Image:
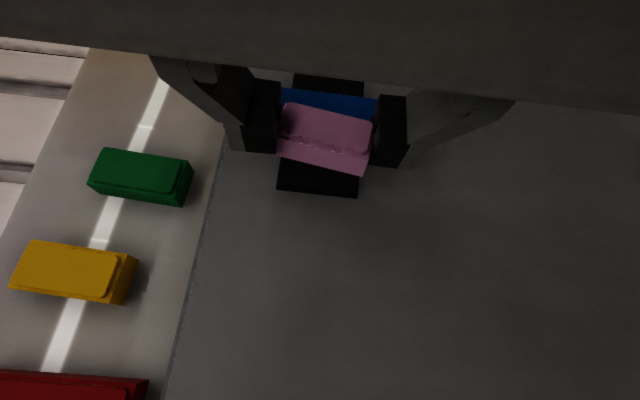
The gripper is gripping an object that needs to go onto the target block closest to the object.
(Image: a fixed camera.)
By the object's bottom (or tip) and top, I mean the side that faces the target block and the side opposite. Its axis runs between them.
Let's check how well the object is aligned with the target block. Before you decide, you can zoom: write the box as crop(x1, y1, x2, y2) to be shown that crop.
crop(170, 10, 450, 290)
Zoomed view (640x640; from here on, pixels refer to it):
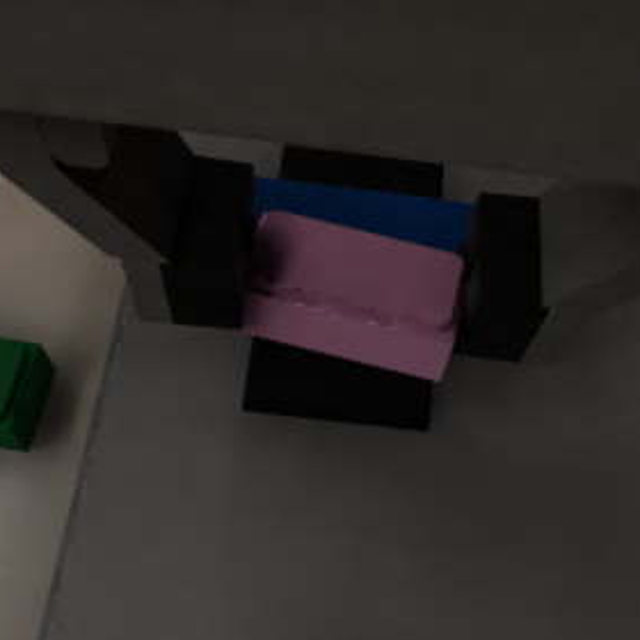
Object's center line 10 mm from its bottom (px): [355, 272]
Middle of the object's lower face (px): [348, 316]
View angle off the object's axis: 39°
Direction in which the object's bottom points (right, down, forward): [-0.09, 0.49, 0.87]
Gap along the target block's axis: 4.0 mm
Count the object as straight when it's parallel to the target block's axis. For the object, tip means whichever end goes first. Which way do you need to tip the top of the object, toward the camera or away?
toward
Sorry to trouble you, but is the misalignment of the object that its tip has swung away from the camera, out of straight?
No
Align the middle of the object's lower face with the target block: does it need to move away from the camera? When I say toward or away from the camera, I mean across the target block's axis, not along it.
Yes
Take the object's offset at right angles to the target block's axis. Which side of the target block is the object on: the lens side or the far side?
the lens side
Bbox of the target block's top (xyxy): [217, 171, 492, 271]
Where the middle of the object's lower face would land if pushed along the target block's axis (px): [346, 329]
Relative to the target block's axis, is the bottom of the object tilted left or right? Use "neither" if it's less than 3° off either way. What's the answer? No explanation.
neither
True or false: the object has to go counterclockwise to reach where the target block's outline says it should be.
True.
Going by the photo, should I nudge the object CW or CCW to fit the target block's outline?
Nudge it 9° CCW.
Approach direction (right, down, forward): [-0.07, 0.38, 0.92]
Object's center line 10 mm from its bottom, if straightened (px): [354, 279]
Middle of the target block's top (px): [358, 220]
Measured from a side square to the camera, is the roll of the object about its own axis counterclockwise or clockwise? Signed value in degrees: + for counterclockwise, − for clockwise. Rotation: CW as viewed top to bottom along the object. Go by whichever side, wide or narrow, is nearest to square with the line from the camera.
-7
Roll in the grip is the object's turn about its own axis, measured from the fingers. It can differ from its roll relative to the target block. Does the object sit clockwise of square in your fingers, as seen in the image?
Yes
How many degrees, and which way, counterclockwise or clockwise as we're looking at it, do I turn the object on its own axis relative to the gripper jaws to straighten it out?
10 degrees counterclockwise
